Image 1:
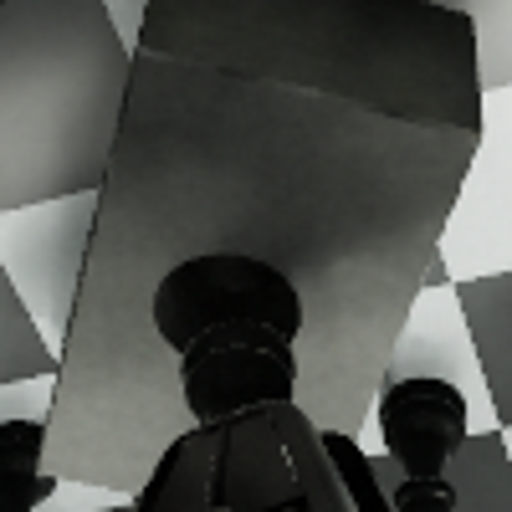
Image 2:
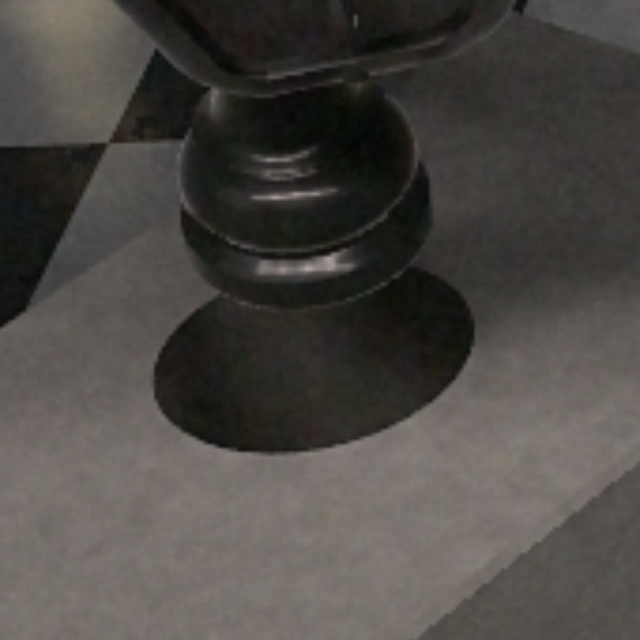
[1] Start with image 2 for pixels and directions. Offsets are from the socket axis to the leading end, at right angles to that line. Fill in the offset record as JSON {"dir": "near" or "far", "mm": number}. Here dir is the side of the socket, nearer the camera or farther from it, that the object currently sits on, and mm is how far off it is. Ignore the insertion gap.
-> {"dir": "near", "mm": 1.2}
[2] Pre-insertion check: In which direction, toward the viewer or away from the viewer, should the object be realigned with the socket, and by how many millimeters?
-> Away from the viewer, 1.2 mm
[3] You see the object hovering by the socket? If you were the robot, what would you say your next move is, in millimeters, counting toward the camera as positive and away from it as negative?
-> -1.2 mm
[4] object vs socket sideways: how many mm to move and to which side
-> 1.3 mm, left
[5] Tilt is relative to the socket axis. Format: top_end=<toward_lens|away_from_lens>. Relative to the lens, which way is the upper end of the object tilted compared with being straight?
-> top_end=toward_lens
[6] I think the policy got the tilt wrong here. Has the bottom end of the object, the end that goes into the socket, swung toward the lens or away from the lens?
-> away
